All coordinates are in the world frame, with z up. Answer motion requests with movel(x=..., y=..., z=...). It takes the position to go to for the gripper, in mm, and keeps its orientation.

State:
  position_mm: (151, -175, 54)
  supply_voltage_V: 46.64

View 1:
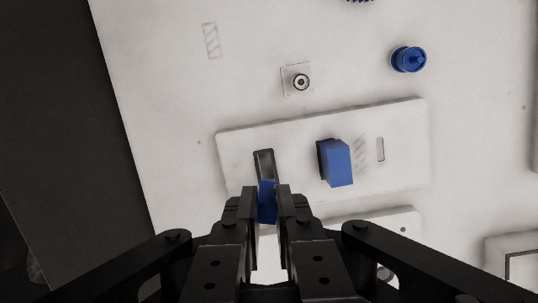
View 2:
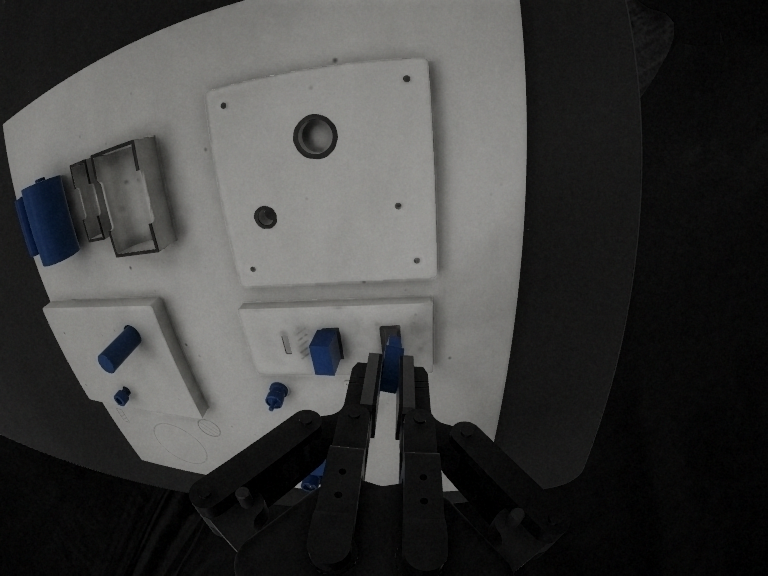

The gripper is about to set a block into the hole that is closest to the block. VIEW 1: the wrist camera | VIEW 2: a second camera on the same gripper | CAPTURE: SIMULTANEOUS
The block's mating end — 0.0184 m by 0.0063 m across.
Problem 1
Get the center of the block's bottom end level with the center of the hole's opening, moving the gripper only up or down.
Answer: movel(x=151, y=-175, z=37)
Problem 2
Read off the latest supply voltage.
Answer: 46.64 V
